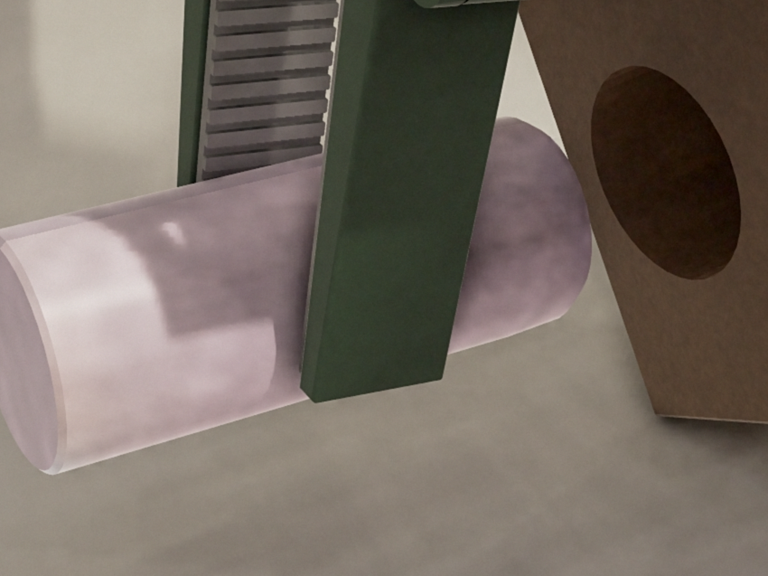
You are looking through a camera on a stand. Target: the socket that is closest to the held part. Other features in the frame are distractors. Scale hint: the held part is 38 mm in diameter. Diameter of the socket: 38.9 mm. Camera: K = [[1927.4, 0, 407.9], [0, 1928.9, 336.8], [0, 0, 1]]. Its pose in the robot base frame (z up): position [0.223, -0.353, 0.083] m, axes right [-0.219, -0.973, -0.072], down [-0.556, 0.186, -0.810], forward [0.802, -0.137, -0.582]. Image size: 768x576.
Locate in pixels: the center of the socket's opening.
(662,174)

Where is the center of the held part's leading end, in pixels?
(538,215)

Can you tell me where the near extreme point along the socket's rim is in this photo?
(725,146)

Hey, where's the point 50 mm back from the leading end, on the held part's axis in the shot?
(280,284)

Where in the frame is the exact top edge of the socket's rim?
(616,70)

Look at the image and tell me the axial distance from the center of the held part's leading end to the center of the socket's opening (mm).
19 mm

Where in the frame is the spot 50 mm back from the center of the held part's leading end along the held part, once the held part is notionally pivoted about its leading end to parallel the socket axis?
(294,325)

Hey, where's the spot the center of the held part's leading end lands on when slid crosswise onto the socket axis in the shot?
(577,212)

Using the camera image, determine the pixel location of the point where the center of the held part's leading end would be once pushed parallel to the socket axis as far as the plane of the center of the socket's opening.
(621,178)

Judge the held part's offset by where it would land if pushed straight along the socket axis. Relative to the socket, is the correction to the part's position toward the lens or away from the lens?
Toward the lens

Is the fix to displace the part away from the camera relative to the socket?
No

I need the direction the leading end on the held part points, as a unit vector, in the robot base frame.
[0.30, -0.95, -0.11]

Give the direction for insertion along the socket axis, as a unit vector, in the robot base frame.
[0.38, -0.93, 0.00]

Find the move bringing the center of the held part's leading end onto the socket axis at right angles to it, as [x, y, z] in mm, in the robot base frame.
[-10.3, -4.2, 5.9]

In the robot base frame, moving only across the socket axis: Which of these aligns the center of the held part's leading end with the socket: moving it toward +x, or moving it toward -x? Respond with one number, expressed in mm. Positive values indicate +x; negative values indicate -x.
-10

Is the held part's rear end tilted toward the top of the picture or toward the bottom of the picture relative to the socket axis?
up

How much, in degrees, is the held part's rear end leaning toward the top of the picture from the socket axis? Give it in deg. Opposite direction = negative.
+8

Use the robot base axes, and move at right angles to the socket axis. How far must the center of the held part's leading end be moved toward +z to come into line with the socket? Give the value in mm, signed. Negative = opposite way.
+6
